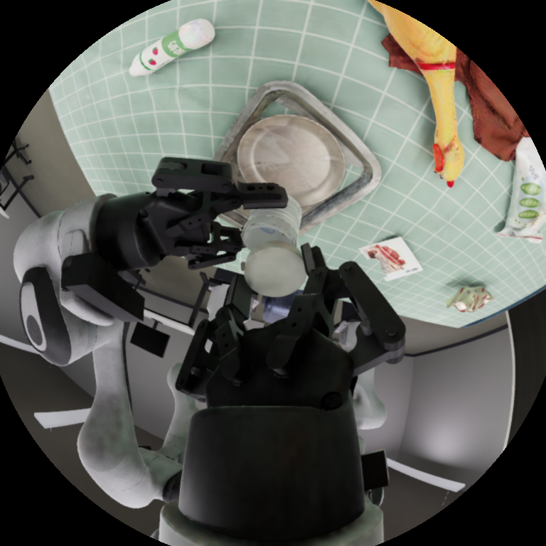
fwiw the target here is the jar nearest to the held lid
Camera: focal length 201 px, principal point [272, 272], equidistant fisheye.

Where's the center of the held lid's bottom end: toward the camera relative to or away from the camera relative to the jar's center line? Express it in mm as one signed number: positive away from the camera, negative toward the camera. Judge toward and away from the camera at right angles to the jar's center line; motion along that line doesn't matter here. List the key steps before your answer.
Leading end at [273, 266], jar at [268, 244]
Gap along the axis ≈ 13.9 mm
Pushed straight on, it lands at [276, 254]
Its miss has a component of 7.2 px away from the camera
Scale that way ≈ 0.64 px/mm
Offset = 7.2 / 0.64 = 11.2 mm
So: 11.2
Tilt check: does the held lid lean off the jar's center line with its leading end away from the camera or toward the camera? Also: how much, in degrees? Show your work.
Leading end at [273, 266]
10 mm back along its center line: [273, 273]
If it were straight, that would be at [270, 276]
The difference has a component of 2.3 px toward the camera
At about 0.54 px/mm, that's 2.3 / 0.54 = 4.3 mm
Its tail end leans asin(4.3 / 10) = 25° that way, so its leading end points away from the camera
So: 25° away
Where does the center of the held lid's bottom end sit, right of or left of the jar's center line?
right
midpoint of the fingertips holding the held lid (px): [274, 269]
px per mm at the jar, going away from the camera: 0.7
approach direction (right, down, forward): [0.23, -0.85, 0.47]
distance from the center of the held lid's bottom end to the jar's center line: 14.9 mm
